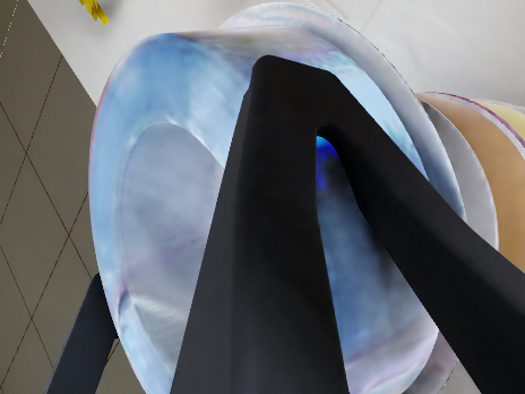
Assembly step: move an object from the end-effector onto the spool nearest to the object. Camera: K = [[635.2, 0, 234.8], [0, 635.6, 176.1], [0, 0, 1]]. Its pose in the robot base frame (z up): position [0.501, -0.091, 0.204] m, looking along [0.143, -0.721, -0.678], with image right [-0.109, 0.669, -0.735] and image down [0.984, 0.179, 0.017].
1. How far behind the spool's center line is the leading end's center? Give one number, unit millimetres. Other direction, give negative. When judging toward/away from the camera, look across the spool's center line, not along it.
0.0

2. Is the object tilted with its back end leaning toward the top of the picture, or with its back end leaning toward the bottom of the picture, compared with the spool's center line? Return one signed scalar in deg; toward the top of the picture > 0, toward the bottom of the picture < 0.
-8

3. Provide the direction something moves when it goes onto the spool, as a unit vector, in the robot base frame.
[0.00, 0.00, -1.00]

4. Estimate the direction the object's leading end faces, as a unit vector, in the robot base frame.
[-0.17, 0.06, -0.98]

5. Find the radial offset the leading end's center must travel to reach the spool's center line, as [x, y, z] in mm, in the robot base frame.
[3.6, 1.2, 0.0]

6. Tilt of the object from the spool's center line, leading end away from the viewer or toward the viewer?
Toward

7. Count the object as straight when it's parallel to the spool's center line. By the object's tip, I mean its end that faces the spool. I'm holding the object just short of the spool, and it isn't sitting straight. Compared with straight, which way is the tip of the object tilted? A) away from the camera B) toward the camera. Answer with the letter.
B

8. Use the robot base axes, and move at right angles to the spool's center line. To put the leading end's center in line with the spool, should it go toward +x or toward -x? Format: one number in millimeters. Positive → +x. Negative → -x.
3.6

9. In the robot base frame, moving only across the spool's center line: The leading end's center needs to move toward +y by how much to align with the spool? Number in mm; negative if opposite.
1.2
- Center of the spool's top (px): [353, 230]
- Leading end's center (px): [289, 220]
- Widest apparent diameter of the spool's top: 299 px
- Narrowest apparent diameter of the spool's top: 241 px
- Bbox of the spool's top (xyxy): [252, 84, 495, 379]
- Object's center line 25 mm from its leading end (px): [193, 248]
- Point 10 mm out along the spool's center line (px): [326, 234]
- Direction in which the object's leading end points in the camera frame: [0.78, -0.17, 0.60]

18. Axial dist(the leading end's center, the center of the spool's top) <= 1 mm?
No
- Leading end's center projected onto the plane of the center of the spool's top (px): [351, 214]
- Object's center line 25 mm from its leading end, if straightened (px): [198, 229]
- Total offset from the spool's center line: 3.8 mm
